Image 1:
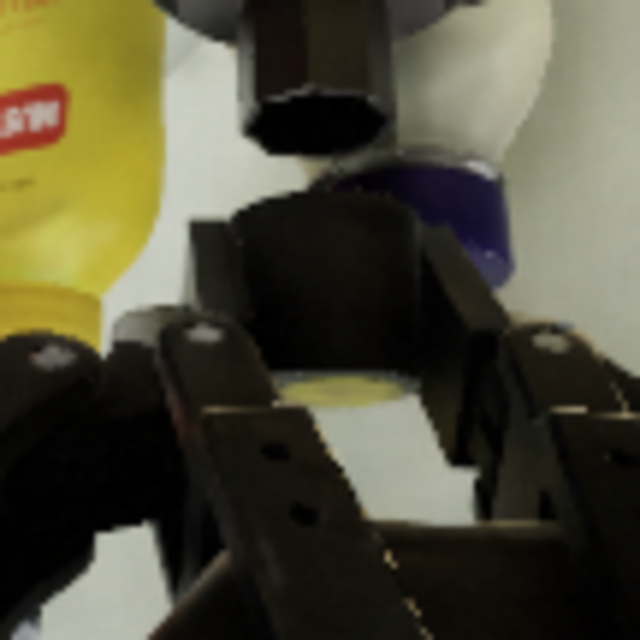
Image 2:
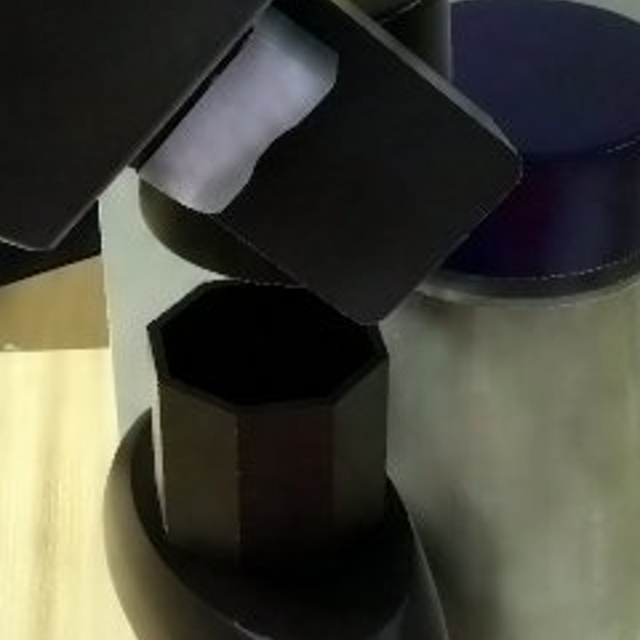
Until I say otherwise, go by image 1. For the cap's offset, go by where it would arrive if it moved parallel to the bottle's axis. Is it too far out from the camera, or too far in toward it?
Too far out from the camera, 3.6 mm.
